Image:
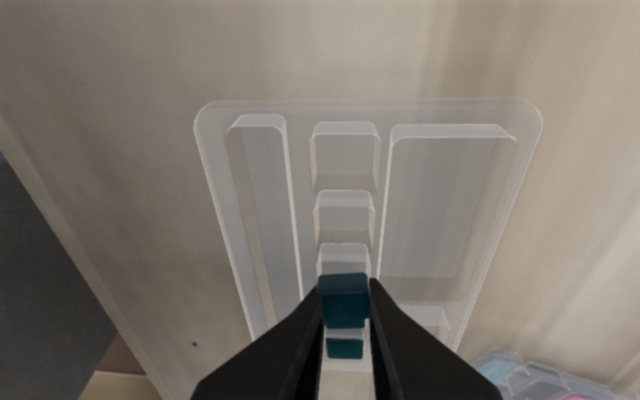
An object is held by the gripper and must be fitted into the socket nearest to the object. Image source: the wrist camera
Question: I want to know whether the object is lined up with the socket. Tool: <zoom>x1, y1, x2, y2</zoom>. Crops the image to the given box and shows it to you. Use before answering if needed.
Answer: <zoom>270, 200, 390, 320</zoom>
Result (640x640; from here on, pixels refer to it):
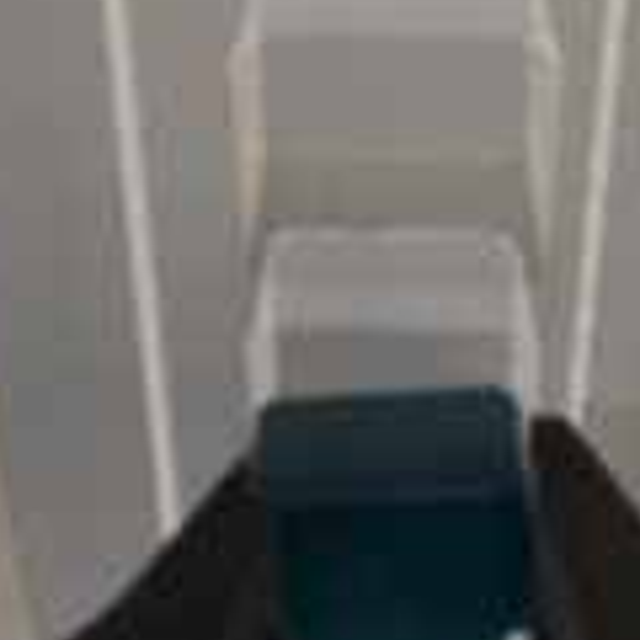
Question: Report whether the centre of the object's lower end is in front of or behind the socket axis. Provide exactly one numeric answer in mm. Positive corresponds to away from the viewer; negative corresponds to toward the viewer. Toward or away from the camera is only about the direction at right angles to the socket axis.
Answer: 2.0
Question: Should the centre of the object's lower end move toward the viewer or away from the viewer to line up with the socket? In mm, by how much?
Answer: toward, 2.0 mm
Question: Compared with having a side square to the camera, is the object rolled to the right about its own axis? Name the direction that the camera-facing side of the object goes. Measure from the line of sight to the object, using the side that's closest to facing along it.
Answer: no
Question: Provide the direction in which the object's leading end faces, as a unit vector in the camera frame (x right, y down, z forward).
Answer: [0.06, -0.63, 0.78]
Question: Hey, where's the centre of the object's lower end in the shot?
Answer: [398, 461]
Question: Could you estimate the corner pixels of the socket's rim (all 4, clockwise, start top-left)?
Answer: [245, 327], [544, 334], [526, 529], [255, 521]
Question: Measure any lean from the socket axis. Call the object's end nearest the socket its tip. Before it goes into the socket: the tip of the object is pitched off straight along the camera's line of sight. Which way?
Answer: Toward the lens
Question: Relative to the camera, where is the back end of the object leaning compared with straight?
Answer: Away from the camera
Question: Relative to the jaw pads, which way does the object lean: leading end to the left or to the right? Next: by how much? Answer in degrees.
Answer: left, 1°
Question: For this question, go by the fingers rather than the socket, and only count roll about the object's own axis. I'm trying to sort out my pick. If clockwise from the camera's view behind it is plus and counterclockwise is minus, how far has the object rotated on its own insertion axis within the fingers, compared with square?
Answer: -5°
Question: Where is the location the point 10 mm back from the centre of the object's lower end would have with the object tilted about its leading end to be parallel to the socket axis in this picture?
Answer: [398, 569]
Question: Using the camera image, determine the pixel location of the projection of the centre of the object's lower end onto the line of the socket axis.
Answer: [391, 444]
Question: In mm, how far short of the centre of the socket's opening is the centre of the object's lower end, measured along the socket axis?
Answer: 1.2 mm
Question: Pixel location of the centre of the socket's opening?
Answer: [392, 433]
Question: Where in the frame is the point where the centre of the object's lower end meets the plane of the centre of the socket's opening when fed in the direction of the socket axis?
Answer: [398, 449]
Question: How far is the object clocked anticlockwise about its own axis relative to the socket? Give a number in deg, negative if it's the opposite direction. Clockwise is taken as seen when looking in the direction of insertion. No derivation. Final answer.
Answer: 7
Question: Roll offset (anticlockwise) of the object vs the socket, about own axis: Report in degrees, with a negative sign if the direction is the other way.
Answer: 7
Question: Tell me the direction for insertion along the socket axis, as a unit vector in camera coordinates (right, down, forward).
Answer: [0.06, -0.59, 0.80]
